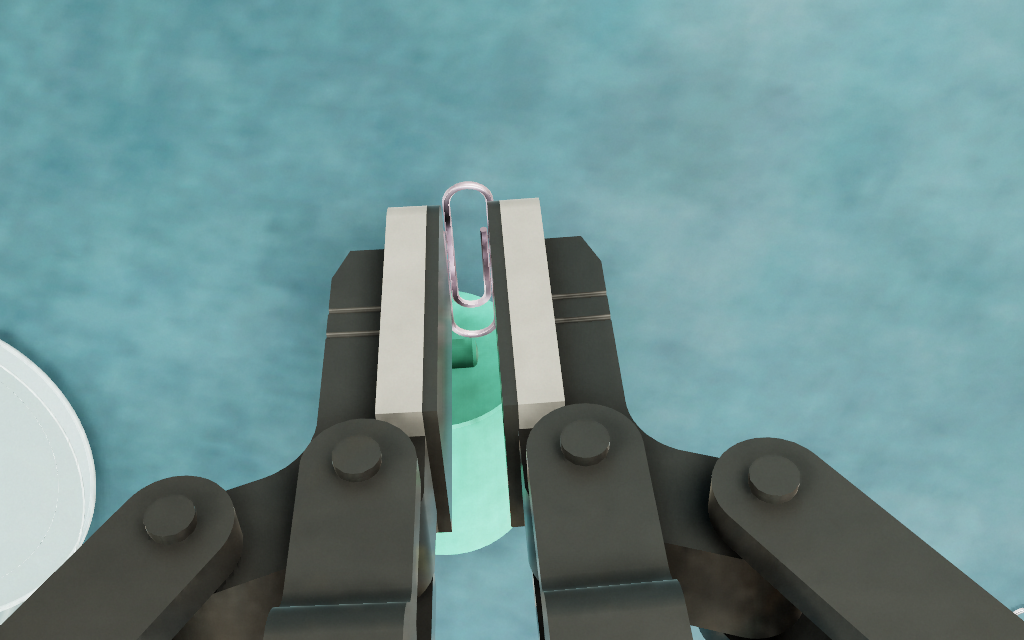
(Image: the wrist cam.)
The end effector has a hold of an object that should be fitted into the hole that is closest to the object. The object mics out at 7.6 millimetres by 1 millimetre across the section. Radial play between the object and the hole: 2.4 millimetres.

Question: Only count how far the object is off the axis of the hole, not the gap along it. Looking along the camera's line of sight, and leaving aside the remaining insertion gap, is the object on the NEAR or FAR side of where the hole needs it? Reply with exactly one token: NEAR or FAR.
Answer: NEAR
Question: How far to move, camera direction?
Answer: 2 mm away from the camera.
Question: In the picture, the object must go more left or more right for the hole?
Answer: More left
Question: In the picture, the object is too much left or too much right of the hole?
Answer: Too much right
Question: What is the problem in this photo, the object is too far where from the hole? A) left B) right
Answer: B
